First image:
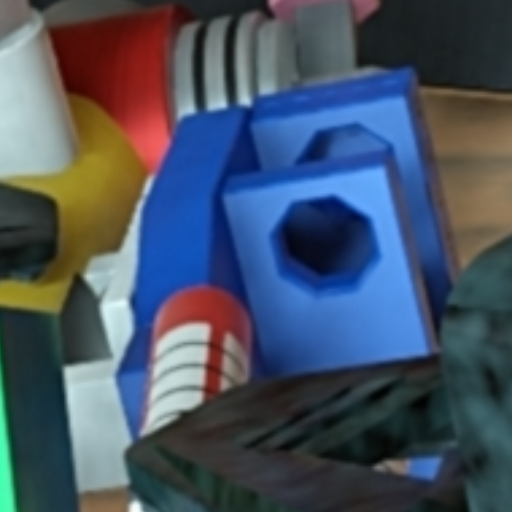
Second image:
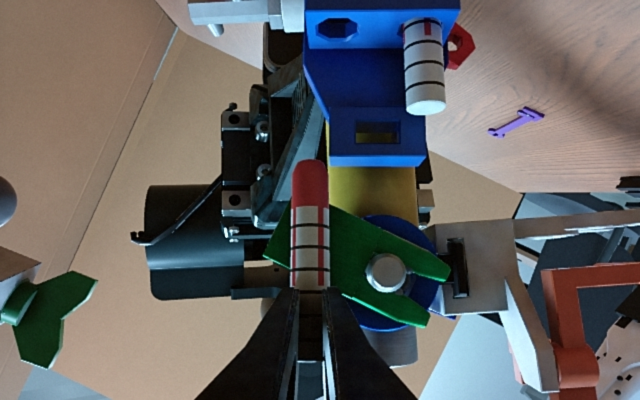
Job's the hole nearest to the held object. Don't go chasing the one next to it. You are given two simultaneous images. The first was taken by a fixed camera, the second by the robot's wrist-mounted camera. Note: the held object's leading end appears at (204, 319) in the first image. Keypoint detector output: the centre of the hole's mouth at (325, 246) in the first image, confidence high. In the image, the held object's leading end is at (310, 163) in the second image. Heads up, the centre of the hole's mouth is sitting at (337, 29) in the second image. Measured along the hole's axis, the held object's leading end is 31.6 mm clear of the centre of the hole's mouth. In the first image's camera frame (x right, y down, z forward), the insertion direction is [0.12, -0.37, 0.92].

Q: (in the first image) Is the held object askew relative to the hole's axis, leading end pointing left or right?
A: Left
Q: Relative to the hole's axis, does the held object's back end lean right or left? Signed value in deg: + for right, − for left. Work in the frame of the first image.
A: 5.4
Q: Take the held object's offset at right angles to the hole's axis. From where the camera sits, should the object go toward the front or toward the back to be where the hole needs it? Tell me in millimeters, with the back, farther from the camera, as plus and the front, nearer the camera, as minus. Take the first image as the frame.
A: +3 mm
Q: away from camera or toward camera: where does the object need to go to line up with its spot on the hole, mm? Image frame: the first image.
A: away from camera, 3 mm
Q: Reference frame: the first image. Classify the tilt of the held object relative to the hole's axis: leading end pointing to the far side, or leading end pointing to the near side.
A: Far side
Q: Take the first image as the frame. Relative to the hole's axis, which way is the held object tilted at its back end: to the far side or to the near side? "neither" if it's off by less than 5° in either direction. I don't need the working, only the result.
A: neither
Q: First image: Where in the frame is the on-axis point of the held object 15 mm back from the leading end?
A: (197, 383)
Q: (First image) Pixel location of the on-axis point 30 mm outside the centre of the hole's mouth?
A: (287, 368)
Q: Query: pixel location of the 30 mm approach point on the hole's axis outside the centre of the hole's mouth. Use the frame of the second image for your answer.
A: (339, 149)
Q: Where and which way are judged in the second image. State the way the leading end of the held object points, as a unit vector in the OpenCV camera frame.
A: [0.00, -0.97, 0.25]
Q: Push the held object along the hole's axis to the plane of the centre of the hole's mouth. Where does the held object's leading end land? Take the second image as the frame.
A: (310, 43)
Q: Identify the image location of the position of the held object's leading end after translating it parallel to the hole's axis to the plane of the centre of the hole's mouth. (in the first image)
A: (250, 193)
